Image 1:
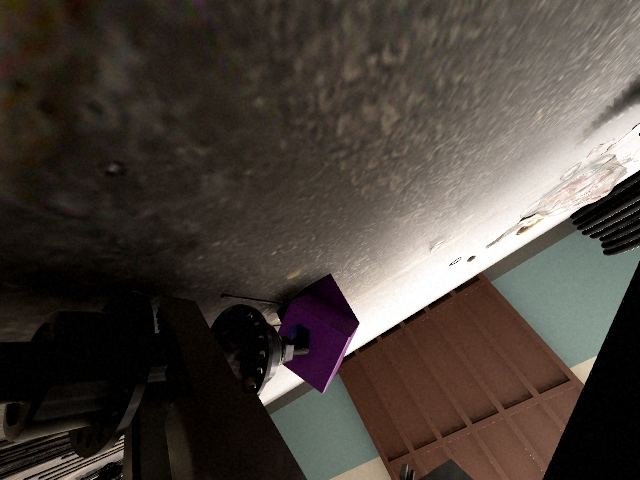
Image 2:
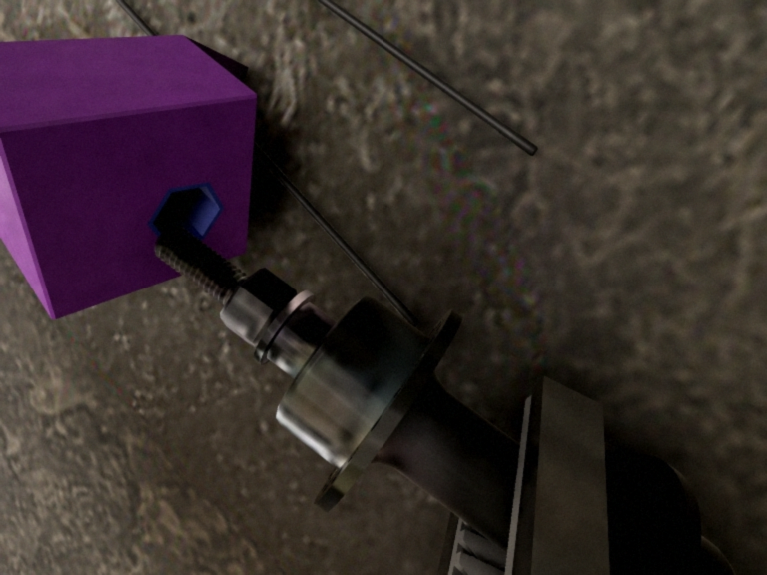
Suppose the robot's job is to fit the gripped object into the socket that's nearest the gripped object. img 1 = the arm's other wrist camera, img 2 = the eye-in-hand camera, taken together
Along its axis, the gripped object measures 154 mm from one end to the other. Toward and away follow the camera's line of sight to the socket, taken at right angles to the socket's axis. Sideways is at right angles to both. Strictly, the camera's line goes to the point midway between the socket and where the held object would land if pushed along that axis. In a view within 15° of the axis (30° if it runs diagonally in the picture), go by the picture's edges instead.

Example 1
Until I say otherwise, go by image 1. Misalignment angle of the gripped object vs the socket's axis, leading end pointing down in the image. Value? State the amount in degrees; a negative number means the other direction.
20
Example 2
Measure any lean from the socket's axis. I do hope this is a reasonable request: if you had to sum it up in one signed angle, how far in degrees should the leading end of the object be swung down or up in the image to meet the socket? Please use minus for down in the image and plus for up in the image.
+20°
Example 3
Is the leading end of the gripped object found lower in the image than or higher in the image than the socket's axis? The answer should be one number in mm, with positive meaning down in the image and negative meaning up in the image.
8
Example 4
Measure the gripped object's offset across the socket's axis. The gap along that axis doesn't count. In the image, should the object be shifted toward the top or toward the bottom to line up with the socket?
Toward the top
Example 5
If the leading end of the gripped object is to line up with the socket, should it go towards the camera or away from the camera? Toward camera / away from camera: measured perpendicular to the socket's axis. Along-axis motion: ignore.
Away
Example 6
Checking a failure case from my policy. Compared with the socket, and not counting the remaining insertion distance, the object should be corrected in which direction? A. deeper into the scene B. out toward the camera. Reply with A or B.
A
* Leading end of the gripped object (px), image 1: (305, 348)
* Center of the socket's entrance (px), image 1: (300, 335)
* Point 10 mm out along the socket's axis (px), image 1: (293, 341)
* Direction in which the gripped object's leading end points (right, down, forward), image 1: [0.53, 0.30, 0.79]
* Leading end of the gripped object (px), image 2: (166, 238)
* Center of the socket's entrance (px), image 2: (187, 215)
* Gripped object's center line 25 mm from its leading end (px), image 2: (267, 313)
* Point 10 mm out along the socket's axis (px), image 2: (212, 242)
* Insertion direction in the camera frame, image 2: [-0.67, -0.62, 0.41]
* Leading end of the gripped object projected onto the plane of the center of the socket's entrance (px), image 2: (150, 219)
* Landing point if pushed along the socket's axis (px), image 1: (309, 344)
